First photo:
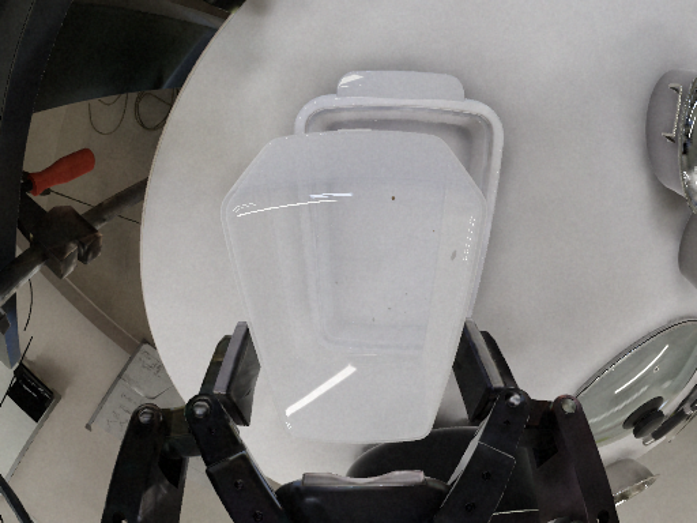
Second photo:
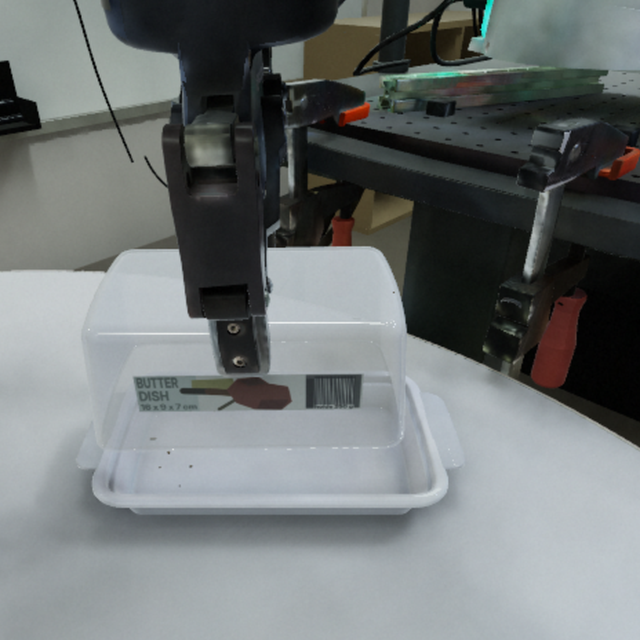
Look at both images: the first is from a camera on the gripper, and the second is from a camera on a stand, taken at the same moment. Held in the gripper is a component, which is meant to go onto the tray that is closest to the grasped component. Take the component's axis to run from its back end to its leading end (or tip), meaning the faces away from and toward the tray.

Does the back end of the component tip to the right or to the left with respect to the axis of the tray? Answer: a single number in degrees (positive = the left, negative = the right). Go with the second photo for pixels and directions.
1
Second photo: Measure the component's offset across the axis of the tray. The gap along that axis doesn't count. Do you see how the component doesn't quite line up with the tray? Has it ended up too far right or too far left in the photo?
It's ended up too far left.
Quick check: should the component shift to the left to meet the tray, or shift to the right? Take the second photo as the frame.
It should shift to the right.
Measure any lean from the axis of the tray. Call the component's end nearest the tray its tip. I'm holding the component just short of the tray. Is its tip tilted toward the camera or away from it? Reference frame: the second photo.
Away from the camera.
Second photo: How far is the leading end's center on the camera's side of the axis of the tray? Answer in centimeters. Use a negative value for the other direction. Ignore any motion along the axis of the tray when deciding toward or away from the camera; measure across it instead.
-2.1
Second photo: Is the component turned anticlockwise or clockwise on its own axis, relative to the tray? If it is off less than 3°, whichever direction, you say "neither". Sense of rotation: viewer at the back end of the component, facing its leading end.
neither
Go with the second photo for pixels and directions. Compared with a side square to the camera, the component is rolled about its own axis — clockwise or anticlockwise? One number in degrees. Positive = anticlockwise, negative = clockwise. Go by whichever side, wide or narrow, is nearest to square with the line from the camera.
-4
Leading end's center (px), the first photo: (357, 274)
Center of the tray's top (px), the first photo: (396, 251)
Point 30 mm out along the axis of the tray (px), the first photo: (398, 283)
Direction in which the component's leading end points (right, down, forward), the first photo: [0.03, -0.52, 0.86]
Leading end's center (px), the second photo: (253, 390)
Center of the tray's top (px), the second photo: (271, 426)
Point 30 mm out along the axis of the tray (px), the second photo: (271, 376)
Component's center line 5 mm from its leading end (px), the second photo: (252, 382)
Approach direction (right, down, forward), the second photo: [0.00, 0.83, 0.56]
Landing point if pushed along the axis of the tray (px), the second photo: (253, 401)
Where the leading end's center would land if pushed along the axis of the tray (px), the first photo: (358, 266)
